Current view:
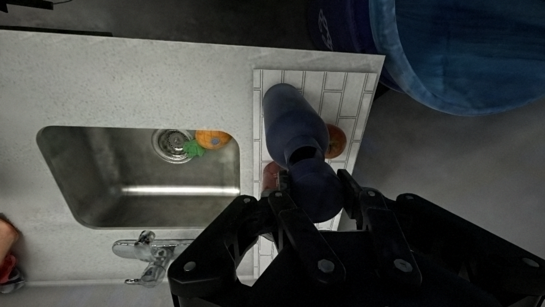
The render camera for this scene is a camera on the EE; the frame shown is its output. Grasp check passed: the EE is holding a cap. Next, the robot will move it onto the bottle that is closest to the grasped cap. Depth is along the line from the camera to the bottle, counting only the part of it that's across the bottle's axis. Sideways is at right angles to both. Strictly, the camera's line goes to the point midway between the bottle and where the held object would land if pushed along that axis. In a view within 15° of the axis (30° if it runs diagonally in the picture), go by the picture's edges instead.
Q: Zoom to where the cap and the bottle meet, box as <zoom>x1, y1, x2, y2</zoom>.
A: <zoom>250, 120, 360, 230</zoom>
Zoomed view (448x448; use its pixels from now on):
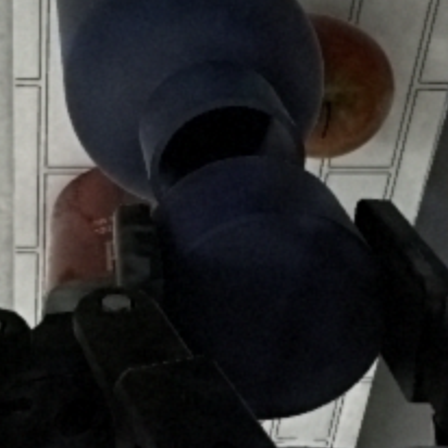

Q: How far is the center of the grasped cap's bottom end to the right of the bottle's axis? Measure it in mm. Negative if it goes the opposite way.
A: -3.1

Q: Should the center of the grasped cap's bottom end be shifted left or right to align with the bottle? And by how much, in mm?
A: Right, 3.1 mm

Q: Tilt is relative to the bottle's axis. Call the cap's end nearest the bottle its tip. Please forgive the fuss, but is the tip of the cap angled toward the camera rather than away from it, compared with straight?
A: No

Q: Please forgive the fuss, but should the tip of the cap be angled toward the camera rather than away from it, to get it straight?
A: Yes

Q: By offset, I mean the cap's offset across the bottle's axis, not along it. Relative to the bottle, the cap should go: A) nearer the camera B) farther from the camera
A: A

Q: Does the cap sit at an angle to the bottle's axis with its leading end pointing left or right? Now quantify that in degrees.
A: 0 degrees
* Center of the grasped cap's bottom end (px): [244, 250]
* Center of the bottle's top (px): [227, 168]
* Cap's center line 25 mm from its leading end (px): [268, 315]
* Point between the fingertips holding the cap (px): [248, 242]
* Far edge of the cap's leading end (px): [278, 333]
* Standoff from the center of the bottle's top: 28.4 mm
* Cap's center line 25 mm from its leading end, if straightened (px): [276, 332]
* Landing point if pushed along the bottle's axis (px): [217, 179]
